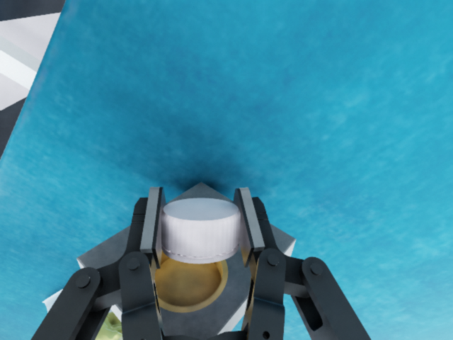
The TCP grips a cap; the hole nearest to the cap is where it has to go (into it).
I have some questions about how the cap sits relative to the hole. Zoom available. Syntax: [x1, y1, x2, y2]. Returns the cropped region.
[100, 140, 300, 340]
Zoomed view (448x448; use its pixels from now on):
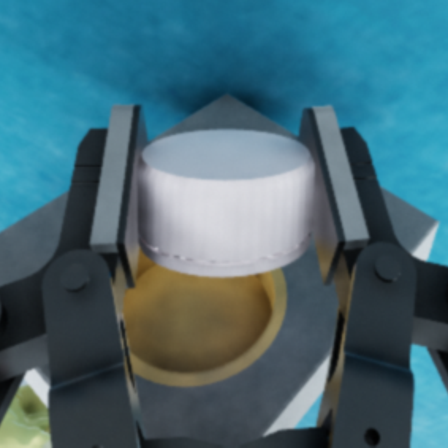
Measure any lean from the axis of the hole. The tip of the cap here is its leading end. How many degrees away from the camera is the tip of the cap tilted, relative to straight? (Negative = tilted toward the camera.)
-26°
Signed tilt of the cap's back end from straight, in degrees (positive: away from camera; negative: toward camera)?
+26°
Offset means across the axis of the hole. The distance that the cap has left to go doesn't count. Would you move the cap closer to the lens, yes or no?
No
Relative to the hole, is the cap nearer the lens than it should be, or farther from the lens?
Nearer
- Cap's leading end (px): [226, 235]
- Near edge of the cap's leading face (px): [230, 279]
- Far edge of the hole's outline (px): [195, 228]
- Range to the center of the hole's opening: 18.8 cm
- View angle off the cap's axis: 65°
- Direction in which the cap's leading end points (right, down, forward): [-0.03, 0.99, 0.16]
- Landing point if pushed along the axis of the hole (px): [224, 327]
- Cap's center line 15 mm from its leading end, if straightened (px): [226, 191]
